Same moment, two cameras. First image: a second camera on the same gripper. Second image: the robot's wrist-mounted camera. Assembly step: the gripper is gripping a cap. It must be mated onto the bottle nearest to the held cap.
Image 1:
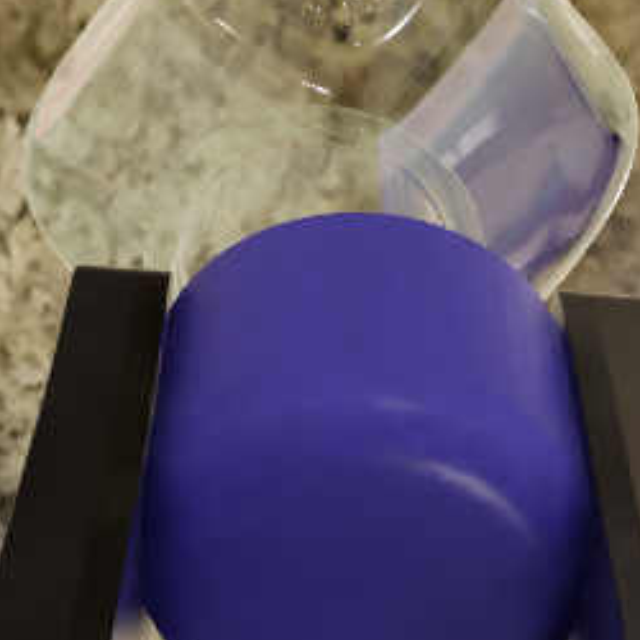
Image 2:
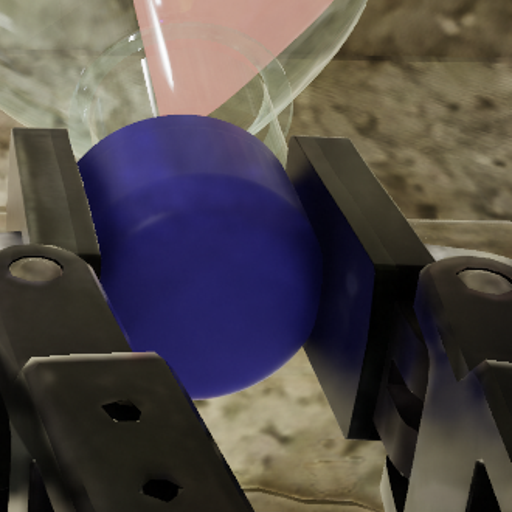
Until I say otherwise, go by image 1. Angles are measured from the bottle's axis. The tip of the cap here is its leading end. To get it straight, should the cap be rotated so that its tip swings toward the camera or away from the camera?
Away from the camera
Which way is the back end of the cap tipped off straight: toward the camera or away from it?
The back end is tipped away from the camera.
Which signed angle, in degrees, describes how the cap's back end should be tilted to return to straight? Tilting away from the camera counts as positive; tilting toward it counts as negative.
-12°
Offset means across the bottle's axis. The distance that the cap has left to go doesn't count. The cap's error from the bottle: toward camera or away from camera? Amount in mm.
Toward camera, 0.7 mm.
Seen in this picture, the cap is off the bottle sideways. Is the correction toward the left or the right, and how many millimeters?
Toward the left, 4.0 mm
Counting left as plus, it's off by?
-4.0 mm
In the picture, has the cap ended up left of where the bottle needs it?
No
